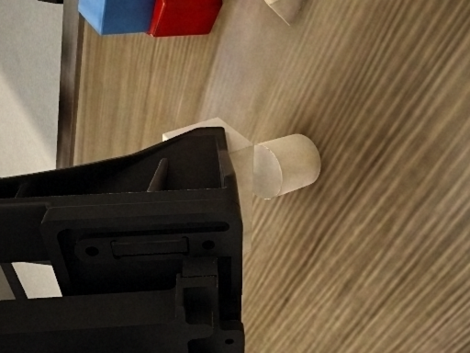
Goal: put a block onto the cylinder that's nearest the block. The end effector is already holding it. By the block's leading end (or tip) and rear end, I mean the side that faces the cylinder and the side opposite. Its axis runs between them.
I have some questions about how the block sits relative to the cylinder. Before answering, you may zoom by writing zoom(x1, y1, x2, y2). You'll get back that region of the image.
zoom(150, 100, 370, 320)
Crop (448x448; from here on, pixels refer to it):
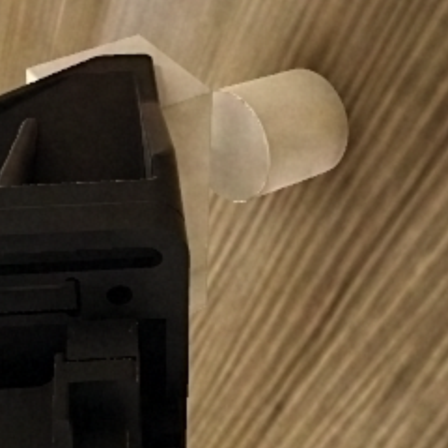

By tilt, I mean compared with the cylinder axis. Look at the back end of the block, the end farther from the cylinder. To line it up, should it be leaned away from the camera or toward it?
Toward it

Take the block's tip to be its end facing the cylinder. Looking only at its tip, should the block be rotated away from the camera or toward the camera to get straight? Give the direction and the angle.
Away from the camera, 12°

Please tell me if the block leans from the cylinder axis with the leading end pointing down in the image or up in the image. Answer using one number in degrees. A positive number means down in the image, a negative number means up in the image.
-3

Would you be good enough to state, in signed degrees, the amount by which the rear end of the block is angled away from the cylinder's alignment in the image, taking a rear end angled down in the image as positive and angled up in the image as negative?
+3°

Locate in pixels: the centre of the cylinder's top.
(226, 147)

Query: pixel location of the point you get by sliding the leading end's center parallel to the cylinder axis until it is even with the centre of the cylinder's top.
(235, 155)

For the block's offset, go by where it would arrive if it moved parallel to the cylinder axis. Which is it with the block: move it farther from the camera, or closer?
Move it farther from the camera, 2.3 mm.

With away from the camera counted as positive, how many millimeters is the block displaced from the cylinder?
-2.3 mm

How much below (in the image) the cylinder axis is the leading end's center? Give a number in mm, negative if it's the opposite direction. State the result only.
+2.6

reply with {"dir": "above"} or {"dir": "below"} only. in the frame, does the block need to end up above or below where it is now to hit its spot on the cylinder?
{"dir": "above"}

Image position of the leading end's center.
(174, 175)

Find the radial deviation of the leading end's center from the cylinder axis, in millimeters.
3.5 mm
